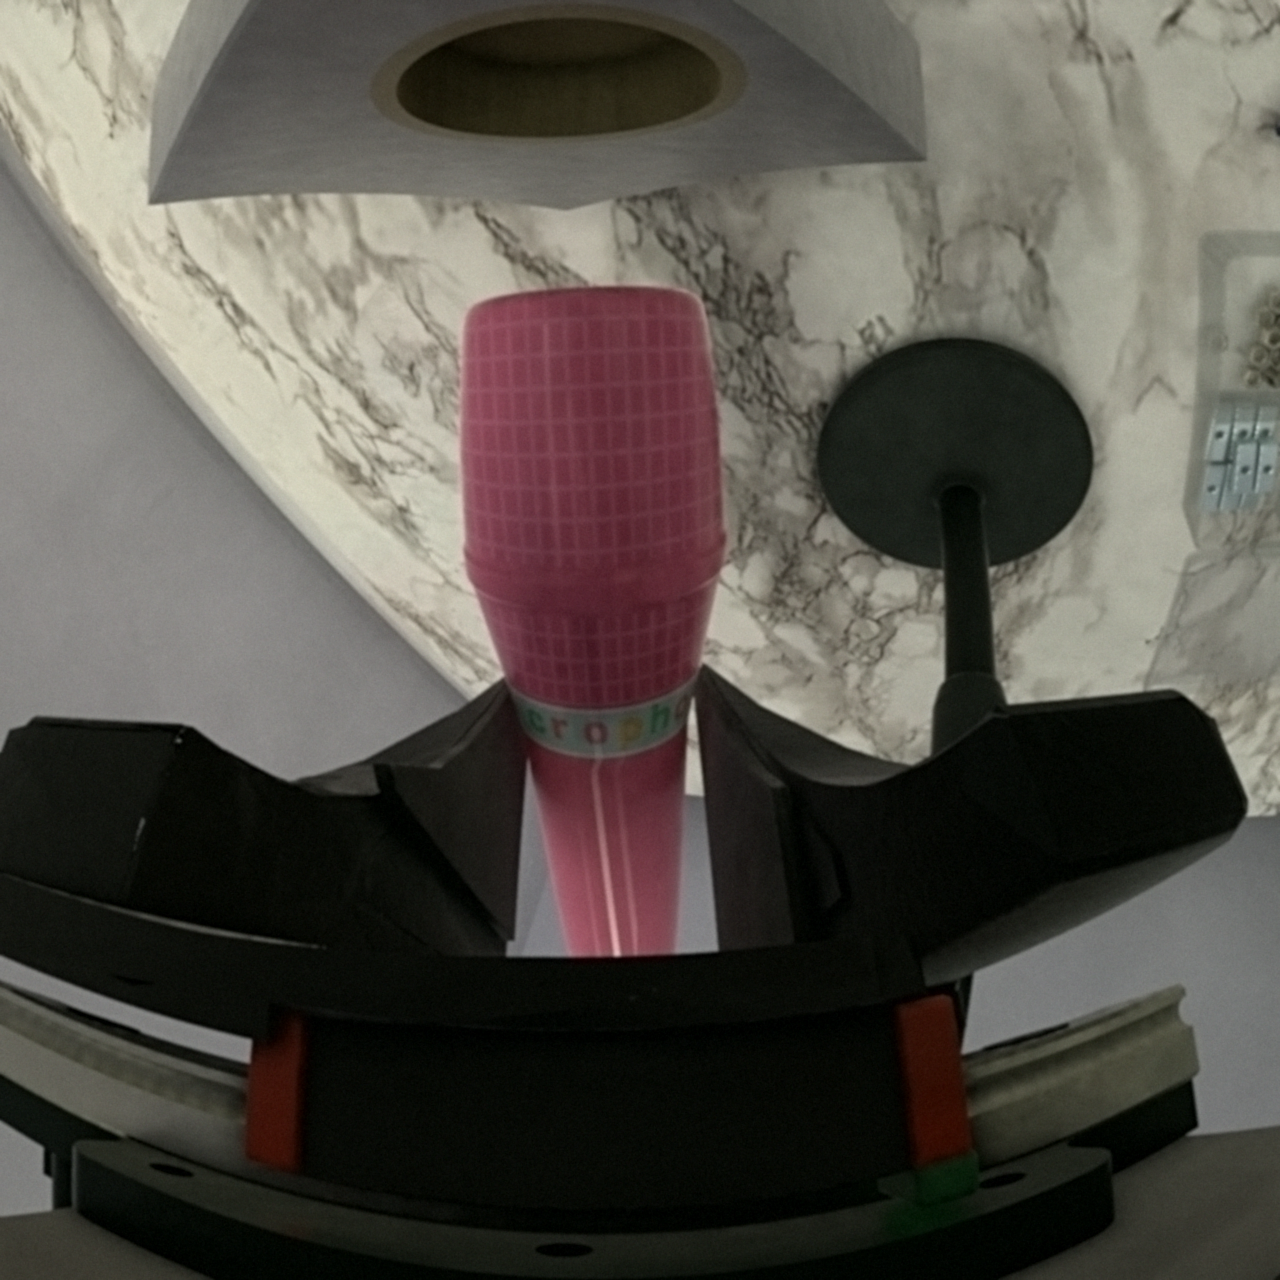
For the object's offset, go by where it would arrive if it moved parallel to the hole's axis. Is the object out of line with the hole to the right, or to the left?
right

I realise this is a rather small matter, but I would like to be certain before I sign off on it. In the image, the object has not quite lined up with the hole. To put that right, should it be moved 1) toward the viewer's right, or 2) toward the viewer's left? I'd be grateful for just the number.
2

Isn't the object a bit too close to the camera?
No

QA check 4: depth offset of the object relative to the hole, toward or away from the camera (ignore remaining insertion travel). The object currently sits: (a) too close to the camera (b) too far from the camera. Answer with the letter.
b

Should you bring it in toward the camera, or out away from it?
In toward the camera
